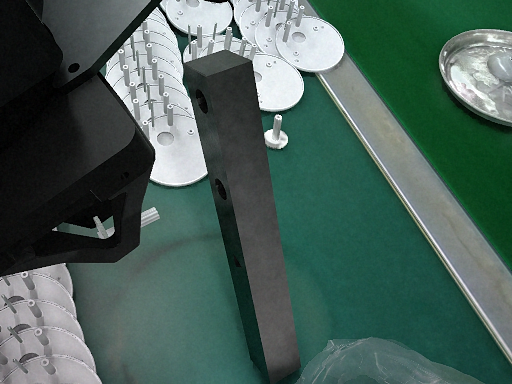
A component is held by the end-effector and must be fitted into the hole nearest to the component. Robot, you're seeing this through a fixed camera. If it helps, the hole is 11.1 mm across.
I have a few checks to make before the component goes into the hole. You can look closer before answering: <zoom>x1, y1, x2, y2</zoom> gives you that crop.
<zoom>90, 80, 300, 290</zoom>
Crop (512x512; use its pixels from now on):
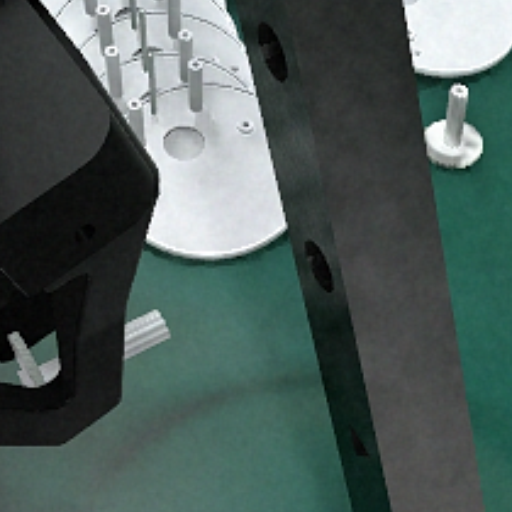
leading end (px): (162, 323)
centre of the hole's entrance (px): (319, 266)
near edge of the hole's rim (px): (327, 262)
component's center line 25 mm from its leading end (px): (39, 384)
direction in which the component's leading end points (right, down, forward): [0.84, -0.43, 0.33]
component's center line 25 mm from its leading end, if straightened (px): (36, 378)
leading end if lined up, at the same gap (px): (169, 331)
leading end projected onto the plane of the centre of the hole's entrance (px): (311, 259)
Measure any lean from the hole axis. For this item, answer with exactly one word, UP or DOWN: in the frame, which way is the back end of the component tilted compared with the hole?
DOWN
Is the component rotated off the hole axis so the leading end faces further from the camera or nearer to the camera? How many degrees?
nearer, 1.9 degrees
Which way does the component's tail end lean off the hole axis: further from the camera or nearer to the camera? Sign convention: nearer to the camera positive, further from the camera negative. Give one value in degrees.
-1.9
